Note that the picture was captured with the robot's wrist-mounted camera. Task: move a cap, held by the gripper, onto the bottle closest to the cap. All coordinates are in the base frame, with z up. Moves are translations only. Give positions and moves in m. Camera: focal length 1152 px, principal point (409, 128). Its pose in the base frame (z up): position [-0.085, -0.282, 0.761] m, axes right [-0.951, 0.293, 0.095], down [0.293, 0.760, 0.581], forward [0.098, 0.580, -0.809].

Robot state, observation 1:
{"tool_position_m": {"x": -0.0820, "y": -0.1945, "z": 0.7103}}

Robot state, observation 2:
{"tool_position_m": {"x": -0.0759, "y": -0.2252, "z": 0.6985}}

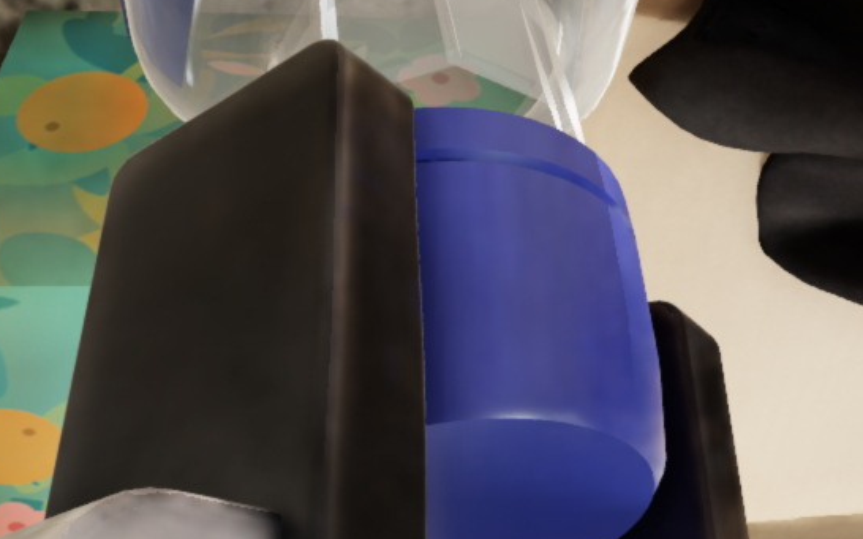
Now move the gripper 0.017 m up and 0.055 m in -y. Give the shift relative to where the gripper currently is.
{"x": 0.0000, "y": -0.0550, "z": 0.0170}
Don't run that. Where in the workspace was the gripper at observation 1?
{"x": -0.0820, "y": -0.1945, "z": 0.7103}
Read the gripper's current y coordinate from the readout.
-0.2252
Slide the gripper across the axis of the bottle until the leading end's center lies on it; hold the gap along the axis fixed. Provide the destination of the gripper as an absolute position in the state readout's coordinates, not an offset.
{"x": -0.0782, "y": -0.2253, "z": 0.6985}
